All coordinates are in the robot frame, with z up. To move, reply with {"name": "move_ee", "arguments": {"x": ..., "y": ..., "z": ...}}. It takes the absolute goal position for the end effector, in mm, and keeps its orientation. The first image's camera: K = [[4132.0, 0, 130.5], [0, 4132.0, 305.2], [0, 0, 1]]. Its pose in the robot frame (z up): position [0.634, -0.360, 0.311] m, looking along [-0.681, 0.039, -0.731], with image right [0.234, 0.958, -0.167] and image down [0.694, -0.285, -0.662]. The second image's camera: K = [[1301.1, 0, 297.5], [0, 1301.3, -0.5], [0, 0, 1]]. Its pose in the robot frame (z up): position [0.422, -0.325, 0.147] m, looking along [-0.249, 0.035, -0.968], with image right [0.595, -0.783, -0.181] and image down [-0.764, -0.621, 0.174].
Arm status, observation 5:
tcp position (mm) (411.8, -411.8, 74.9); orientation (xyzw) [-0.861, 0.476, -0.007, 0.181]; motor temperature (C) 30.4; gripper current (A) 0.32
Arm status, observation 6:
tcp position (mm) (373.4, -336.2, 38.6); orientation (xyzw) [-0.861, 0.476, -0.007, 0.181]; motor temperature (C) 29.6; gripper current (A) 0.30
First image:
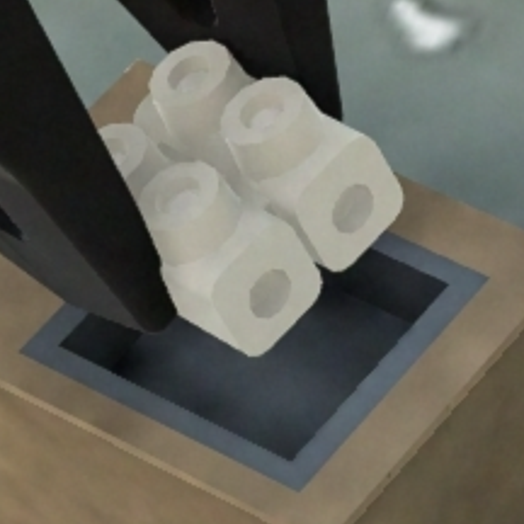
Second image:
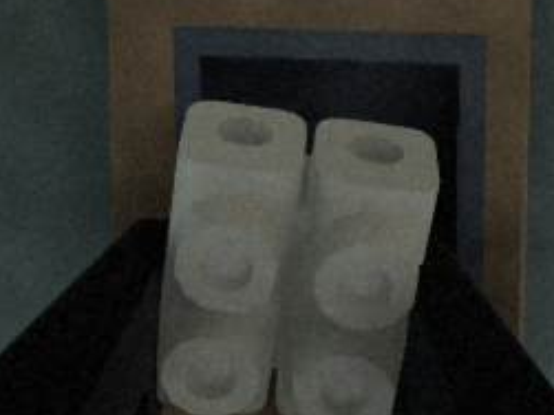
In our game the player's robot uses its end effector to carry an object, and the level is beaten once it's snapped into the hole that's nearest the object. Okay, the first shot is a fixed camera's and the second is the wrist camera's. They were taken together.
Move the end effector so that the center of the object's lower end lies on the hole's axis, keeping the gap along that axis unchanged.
{"name": "move_ee", "arguments": {"x": 374.4, "y": -337.5, "z": 38.6}}

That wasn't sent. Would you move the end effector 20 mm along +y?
{"name": "move_ee", "arguments": {"x": 373.4, "y": -316.2, "z": 38.6}}

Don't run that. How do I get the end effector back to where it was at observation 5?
{"name": "move_ee", "arguments": {"x": 411.8, "y": -411.8, "z": 74.9}}
